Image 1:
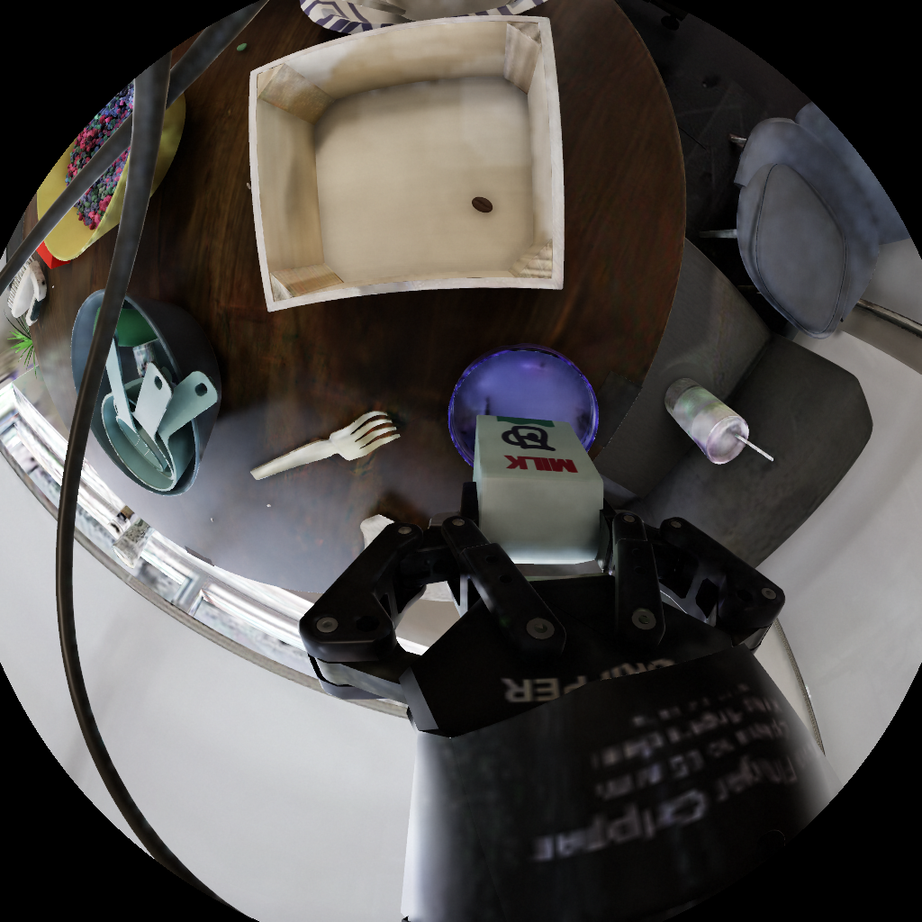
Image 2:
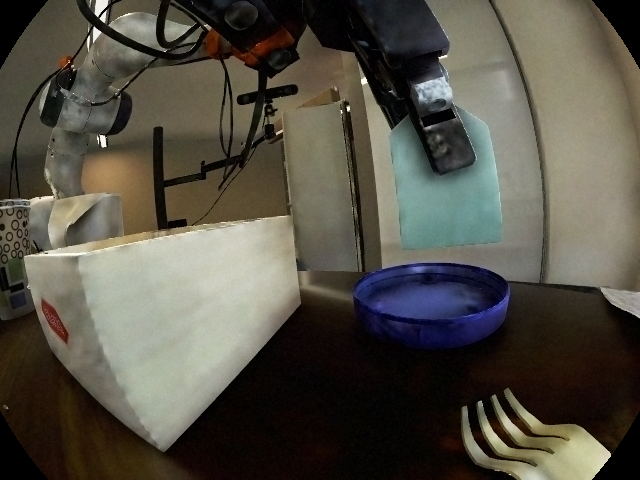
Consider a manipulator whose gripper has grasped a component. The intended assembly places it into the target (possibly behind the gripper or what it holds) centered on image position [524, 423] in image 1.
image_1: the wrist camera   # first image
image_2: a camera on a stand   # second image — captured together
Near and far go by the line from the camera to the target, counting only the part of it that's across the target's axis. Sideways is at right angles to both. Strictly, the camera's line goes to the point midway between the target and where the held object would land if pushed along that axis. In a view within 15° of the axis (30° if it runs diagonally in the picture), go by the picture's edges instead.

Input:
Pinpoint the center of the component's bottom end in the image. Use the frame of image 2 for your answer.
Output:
(447, 240)

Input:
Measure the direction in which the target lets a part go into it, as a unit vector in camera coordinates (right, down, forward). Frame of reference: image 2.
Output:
[0.09, 0.99, 0.14]

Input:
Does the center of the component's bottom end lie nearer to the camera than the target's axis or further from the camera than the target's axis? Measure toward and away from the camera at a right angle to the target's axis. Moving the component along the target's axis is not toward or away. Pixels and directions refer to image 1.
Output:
Further

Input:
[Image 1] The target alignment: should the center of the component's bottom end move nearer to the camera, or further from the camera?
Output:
Nearer

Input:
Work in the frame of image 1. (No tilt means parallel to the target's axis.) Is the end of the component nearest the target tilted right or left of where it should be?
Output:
left

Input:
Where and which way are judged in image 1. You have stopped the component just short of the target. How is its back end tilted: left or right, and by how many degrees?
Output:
Right, 4°

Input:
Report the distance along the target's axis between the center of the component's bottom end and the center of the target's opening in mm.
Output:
26 mm

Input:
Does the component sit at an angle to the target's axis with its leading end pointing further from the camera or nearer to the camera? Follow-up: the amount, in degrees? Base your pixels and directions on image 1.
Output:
1° further

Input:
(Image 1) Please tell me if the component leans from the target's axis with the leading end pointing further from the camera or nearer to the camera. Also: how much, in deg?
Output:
1° further

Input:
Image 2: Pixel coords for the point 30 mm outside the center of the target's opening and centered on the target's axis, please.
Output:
(431, 232)

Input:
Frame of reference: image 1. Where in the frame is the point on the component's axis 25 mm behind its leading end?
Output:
(524, 483)

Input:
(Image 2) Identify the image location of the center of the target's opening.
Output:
(431, 283)

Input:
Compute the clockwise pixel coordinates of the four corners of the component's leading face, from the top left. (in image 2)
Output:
(405, 239), (477, 233), (504, 242), (401, 251)

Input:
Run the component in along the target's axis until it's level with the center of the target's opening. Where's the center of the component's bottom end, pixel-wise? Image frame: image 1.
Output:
(516, 434)

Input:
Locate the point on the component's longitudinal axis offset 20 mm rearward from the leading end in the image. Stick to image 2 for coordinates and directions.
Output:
(444, 204)

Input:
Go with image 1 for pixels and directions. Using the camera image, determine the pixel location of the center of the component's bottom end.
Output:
(519, 457)

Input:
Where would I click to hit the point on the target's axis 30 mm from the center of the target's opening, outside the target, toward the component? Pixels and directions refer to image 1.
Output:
(528, 449)

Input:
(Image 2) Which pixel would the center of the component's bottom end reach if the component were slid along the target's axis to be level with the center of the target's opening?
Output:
(446, 285)
